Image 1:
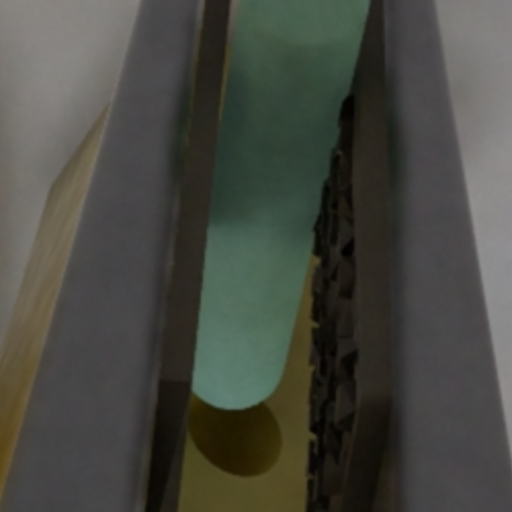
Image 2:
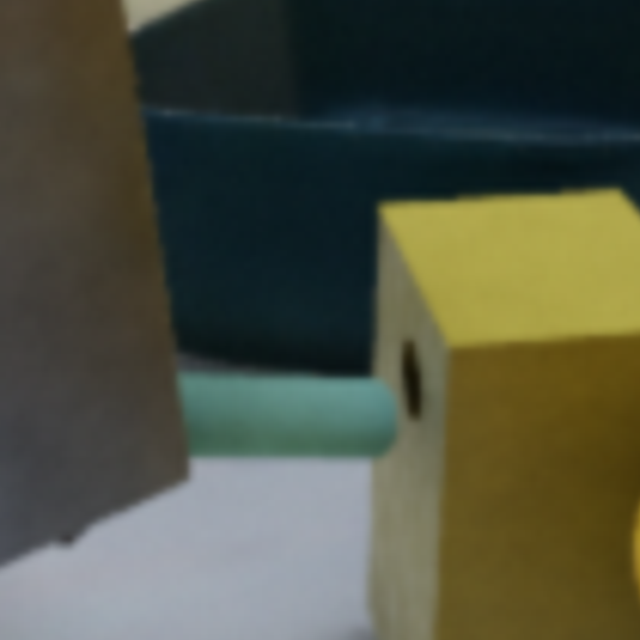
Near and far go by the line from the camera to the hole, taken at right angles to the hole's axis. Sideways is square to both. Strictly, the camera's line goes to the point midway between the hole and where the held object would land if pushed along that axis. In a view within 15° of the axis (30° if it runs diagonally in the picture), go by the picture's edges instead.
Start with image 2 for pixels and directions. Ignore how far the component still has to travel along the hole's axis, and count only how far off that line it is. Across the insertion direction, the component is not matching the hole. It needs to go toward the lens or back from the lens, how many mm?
Back from the lens, 1 mm.

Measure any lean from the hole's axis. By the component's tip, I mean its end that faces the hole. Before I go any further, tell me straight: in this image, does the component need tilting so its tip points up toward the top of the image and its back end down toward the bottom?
Yes

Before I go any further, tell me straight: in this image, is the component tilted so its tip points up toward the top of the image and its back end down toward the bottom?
No

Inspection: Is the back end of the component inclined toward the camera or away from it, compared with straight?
The back end is inclined 27° toward the camera.

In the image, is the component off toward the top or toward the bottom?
Bottom
